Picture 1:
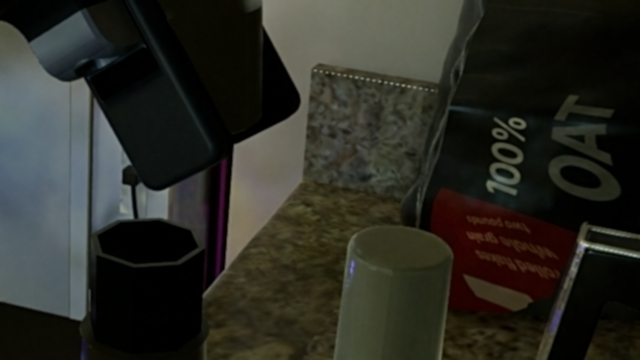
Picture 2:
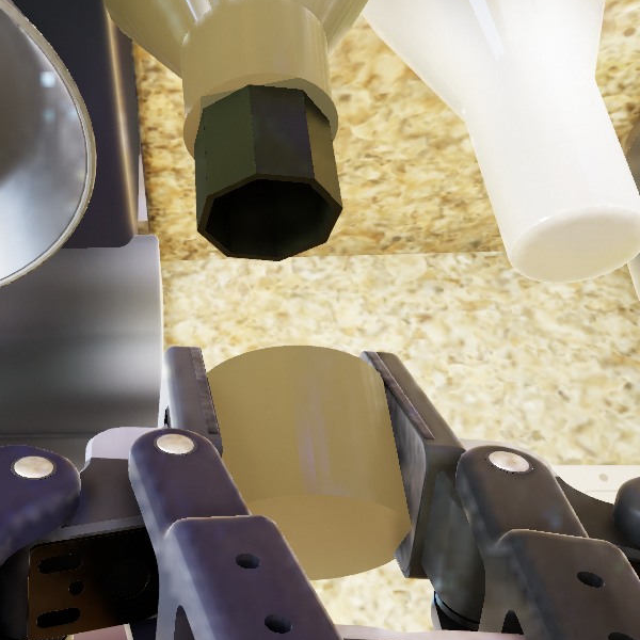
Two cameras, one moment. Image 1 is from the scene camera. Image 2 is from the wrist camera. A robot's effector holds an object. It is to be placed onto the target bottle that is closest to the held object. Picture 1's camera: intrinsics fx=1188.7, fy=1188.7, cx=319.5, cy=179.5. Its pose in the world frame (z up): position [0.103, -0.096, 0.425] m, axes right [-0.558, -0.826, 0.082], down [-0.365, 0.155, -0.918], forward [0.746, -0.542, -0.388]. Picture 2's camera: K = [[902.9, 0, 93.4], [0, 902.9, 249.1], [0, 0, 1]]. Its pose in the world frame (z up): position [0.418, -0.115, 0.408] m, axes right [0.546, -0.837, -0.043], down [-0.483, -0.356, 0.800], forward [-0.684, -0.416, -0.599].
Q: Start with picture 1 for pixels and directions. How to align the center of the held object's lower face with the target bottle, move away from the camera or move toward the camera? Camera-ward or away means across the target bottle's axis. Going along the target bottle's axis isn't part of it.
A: away

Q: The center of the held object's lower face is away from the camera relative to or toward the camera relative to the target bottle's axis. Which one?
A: toward

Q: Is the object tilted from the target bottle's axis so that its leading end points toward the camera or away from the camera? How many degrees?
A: 2 deg toward

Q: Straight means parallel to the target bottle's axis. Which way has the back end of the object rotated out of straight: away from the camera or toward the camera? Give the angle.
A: Away from the camera, 2°

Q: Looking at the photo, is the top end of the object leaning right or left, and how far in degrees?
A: Left, 3°

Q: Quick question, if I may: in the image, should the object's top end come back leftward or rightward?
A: It should come back 3° rightward.
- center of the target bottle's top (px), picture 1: (147,241)
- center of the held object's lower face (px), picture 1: (189,116)
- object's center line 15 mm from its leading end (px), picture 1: (187,49)
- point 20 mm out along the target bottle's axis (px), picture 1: (149,160)
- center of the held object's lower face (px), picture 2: (286,396)
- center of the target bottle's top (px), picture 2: (268,220)
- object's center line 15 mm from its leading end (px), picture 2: (295,477)
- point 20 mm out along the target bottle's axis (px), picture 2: (276,311)
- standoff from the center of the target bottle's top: 31.8 mm
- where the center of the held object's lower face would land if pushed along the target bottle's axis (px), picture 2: (272,247)
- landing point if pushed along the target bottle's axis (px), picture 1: (183,246)

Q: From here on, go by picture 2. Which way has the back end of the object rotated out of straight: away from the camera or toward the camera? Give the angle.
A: Toward the camera, 4°

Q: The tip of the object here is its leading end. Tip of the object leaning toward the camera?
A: No
